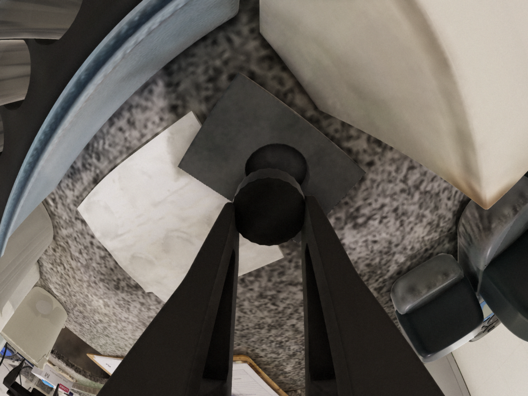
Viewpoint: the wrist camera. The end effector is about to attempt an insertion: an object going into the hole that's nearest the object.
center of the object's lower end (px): (269, 199)
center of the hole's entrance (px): (276, 175)
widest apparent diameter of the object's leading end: 67 px
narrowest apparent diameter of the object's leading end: 62 px
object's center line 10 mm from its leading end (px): (269, 211)
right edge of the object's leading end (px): (302, 197)
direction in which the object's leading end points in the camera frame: [0.02, -0.39, 0.92]
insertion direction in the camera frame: [0.01, -0.45, 0.89]
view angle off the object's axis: 23.3°
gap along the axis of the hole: 10.9 mm
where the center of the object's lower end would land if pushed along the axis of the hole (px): (269, 187)
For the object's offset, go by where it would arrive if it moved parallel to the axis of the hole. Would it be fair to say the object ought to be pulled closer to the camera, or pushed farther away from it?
pulled
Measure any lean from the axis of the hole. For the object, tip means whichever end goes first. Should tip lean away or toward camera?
toward
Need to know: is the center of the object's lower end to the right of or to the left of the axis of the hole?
left
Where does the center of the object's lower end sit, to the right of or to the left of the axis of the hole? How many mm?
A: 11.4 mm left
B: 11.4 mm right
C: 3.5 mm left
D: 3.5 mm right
C
